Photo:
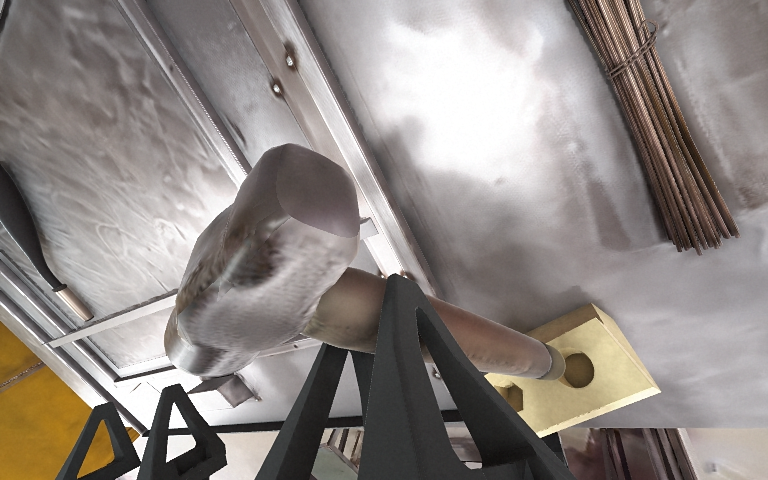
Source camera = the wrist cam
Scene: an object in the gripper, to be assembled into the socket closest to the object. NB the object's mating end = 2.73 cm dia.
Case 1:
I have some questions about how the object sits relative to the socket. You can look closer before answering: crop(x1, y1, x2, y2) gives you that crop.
crop(470, 300, 620, 450)
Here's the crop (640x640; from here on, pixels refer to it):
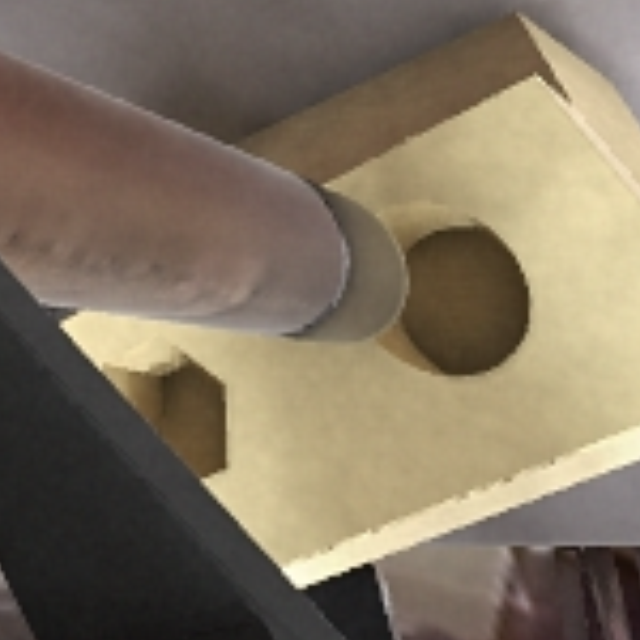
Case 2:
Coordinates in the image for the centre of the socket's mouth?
x=433, y=286
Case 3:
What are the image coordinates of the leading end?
x=331, y=266
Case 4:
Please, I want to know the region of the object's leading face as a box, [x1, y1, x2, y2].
[257, 193, 410, 344]
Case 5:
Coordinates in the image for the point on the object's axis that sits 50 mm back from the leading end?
x=222, y=236
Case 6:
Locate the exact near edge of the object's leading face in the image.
x=409, y=300
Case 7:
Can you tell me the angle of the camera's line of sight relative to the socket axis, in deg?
16.2°
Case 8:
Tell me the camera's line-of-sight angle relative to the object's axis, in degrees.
18.1°
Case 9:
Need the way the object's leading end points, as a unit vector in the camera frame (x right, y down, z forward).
[0.71, 0.36, 0.60]
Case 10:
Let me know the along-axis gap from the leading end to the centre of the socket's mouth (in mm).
18.1 mm
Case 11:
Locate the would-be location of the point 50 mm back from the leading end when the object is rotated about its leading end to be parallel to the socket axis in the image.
x=217, y=220
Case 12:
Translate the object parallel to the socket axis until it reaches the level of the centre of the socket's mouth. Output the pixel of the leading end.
x=365, y=280
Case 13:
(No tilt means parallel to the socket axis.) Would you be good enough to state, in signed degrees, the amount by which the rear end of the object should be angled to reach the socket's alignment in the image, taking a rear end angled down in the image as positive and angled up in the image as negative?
-2.3°
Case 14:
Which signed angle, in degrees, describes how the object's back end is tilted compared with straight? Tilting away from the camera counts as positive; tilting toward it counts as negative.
-1.5°
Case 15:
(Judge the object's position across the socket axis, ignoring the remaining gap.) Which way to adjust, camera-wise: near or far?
Near.
